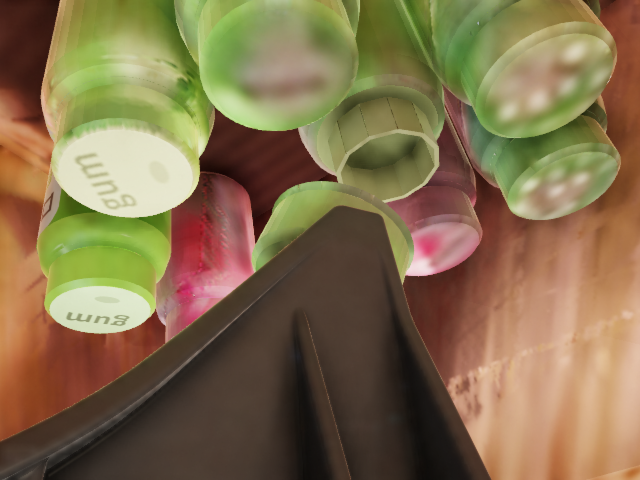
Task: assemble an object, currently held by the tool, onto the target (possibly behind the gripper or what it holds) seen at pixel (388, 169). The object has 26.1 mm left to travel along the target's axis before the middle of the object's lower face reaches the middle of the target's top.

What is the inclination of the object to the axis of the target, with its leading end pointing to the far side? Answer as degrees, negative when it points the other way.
13
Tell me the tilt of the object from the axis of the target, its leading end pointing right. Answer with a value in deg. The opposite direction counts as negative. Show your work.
Leading end at (340, 238)
10 mm back along its center line: (328, 266)
If it were straight, that would be at (347, 270)
The difference has a component of 17.0 px left
At about 3.95 px/mm, that's 17.0 / 3.95 = 4.3 mm
Its tail end leans asin(4.3 / 10) = 25° that way, so its leading end points right
So: 25
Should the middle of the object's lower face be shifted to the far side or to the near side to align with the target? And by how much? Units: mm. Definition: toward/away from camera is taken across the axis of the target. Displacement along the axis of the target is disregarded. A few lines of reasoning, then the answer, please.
Leading end at (340, 238), target at (388, 169)
Gap along the axis ≈ 26.1 mm
Pushed straight on, it lands at (324, 167)
Its miss has a component of 19.9 px to the near side
Scale that way ≈ 2.26 px/mm
Offset = 19.9 / 2.26 = 8.8 mm
So: far side, 8.8 mm
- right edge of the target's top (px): (440, 154)
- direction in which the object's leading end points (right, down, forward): [0.32, -0.71, 0.63]
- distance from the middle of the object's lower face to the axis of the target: 20.0 mm
